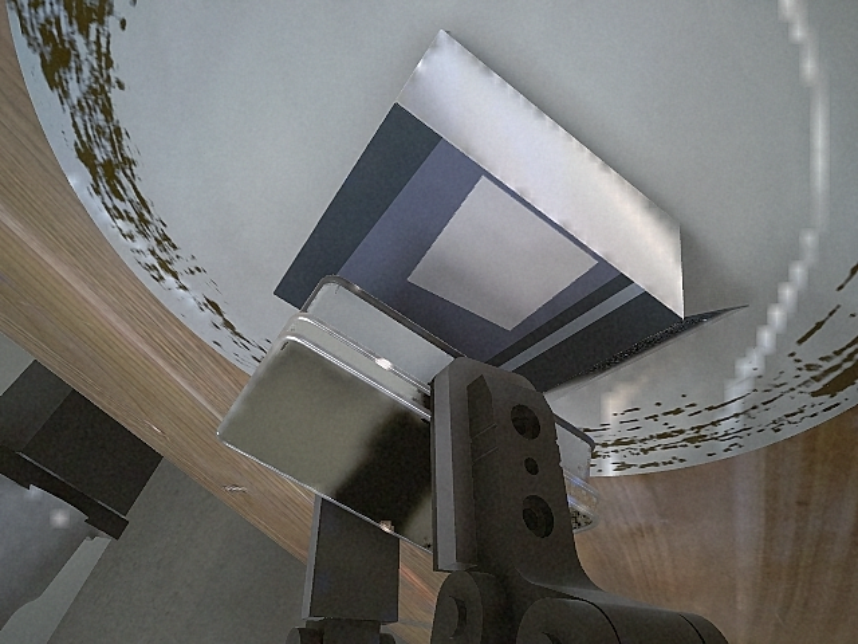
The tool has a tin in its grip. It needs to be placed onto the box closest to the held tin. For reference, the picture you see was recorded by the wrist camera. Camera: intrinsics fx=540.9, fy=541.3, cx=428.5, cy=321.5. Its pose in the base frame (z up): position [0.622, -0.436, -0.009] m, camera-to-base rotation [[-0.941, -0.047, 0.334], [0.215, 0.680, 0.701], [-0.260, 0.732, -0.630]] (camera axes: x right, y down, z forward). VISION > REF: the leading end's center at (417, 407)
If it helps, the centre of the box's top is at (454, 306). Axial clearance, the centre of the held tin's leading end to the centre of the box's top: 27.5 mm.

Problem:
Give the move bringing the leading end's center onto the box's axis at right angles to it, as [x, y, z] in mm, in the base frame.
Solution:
[-4.4, -7.8, 0.0]

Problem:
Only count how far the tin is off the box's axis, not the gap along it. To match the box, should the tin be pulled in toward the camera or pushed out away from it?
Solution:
Pulled in

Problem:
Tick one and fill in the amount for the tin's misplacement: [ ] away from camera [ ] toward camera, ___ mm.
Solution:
Away from camera, 9 mm

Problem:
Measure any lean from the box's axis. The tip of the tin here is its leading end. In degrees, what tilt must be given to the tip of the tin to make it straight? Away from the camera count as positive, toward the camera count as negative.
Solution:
-5°

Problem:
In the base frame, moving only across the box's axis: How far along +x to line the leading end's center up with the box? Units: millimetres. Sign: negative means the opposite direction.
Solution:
-4

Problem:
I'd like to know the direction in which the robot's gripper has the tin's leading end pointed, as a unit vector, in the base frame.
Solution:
[0.03, 0.08, -1.00]

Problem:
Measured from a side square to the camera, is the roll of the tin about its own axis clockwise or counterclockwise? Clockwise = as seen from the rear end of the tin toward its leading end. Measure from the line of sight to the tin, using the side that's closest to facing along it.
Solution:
Clockwise

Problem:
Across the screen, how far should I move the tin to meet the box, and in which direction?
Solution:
1 mm to the right

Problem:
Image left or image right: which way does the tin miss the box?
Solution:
Image left

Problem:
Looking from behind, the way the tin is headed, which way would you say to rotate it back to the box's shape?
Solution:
Clockwise.

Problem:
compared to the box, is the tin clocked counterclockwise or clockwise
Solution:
counterclockwise

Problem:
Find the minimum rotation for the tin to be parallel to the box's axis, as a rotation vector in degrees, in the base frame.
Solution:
[-5, 2, 0]
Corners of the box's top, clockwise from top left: (394, 98), (690, 322), (489, 424), (270, 294)
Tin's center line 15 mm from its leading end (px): (400, 459)
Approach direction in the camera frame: [0.26, -0.73, 0.63]
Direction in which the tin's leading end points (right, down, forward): [0.25, -0.68, 0.69]
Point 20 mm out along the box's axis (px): (435, 365)
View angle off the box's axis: 49°
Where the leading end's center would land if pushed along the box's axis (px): (444, 325)
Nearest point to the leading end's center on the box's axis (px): (427, 390)
